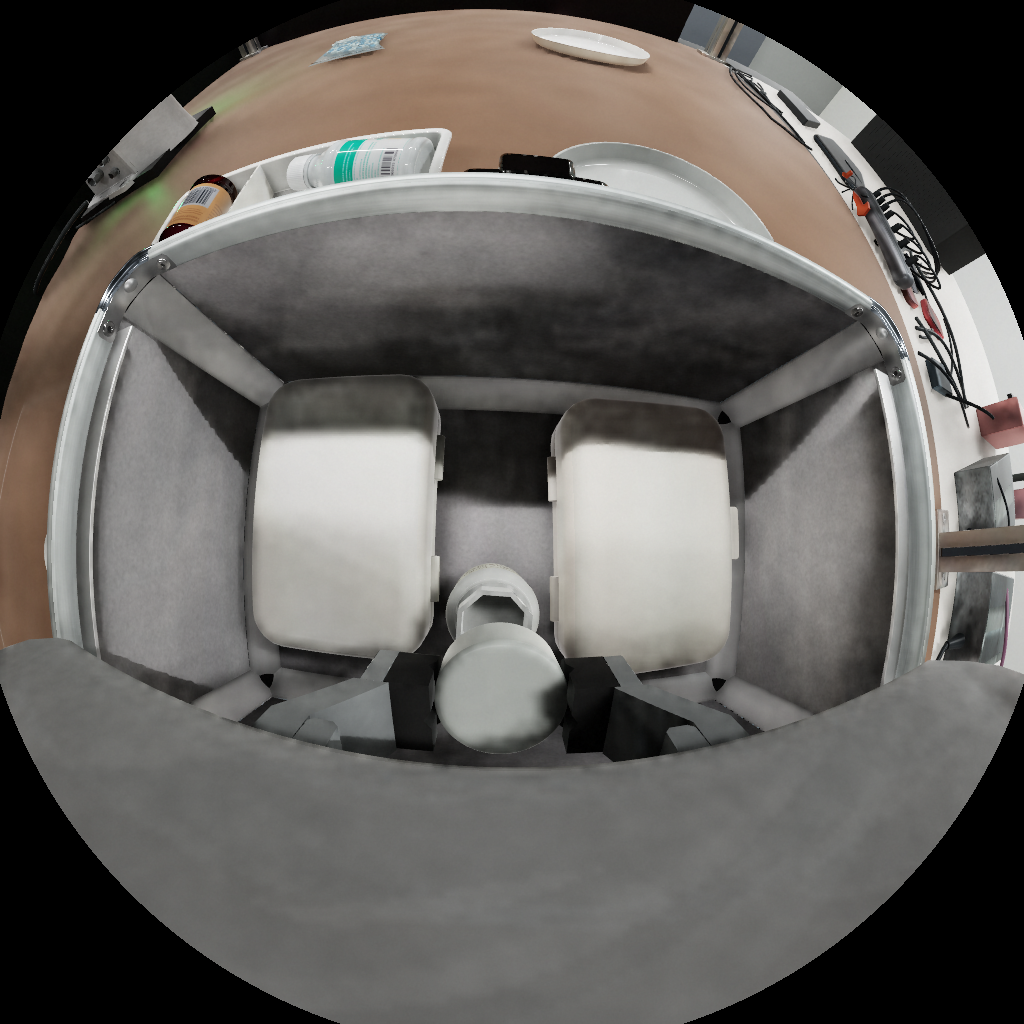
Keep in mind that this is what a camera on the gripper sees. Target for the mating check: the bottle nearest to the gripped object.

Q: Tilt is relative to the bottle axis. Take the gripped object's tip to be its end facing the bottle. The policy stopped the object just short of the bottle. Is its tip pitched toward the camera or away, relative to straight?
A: Its tip is pitched toward the camera.

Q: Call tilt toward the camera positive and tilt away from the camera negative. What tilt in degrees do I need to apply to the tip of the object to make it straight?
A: -4°

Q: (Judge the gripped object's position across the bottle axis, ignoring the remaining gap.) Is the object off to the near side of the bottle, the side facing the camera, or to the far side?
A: far

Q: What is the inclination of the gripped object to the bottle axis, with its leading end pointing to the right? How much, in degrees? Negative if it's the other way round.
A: 1

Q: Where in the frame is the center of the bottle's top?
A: (494, 628)

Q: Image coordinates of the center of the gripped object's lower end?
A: (499, 676)

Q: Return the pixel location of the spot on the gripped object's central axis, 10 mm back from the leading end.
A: (501, 694)

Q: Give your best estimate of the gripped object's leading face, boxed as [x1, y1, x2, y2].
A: [440, 621, 557, 725]

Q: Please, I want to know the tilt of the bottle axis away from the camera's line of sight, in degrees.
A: 13 deg

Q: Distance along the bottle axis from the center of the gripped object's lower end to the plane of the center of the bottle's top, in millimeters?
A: Unclear from nearly end-on: probably 13 to 26 mm. A look from the side would settle it.

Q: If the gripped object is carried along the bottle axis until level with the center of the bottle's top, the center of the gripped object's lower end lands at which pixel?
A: (496, 653)

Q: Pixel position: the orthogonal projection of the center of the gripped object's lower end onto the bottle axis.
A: (496, 646)
